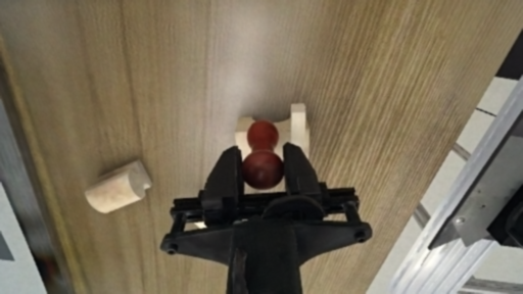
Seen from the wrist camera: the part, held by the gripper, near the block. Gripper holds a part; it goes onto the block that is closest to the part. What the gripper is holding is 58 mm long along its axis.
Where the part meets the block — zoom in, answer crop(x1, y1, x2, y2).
crop(180, 60, 340, 220)
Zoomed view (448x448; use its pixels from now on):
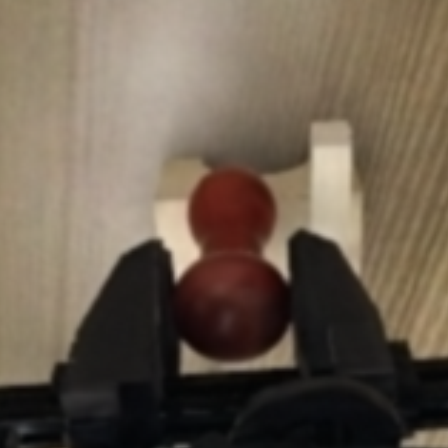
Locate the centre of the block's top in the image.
(233, 241)
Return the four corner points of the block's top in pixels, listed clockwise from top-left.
(152, 201), (308, 193), (309, 280), (163, 286)
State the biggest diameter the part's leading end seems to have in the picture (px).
81
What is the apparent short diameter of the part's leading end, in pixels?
70
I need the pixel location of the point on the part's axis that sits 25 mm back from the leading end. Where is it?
(232, 251)
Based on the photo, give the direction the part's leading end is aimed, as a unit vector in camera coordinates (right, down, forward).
[0.01, -0.56, 0.83]
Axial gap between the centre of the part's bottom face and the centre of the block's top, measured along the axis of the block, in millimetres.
4.6 mm
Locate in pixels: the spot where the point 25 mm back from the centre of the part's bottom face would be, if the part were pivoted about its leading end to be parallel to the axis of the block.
(230, 245)
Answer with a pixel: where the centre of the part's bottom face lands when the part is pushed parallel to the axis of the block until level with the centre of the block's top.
(232, 193)
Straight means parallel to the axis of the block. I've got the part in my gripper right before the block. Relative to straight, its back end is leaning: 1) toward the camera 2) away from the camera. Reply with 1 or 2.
2
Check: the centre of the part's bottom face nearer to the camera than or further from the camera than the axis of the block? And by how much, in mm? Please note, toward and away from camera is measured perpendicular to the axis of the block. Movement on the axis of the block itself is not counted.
16.0 mm nearer
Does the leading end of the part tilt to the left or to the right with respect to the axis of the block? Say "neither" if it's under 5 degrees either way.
neither
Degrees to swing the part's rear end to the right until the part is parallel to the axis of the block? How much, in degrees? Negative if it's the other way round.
-1.2
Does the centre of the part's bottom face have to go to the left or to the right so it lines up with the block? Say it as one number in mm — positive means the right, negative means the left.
0.7
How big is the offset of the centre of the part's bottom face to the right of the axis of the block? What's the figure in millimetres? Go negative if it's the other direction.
-0.7
